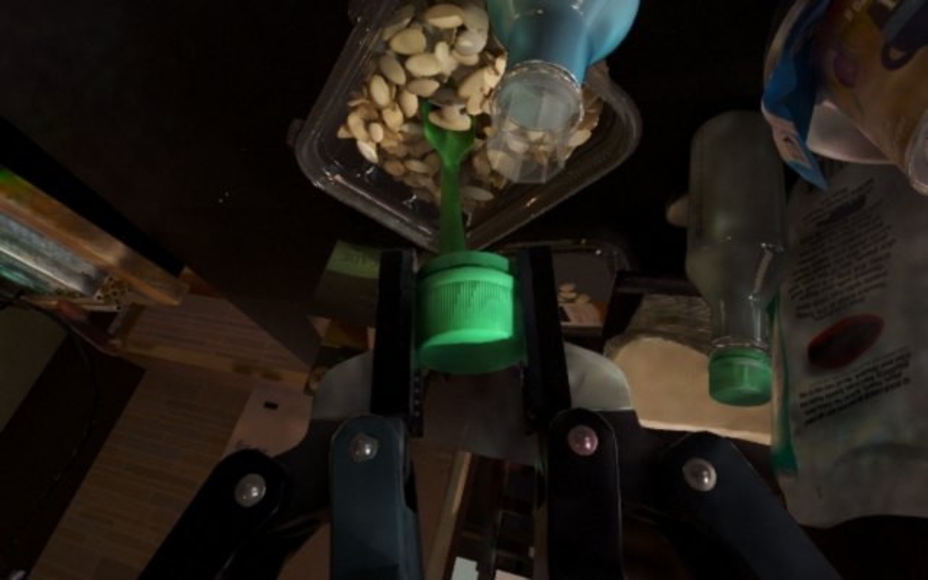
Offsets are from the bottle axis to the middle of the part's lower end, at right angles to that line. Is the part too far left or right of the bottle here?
left
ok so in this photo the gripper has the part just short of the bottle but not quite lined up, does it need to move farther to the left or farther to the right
farther to the right
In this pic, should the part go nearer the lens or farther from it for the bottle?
Nearer
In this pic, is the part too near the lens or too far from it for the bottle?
Too far
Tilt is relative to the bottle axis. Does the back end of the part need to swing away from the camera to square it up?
Yes
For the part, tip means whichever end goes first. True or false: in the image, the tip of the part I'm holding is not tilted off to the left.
False
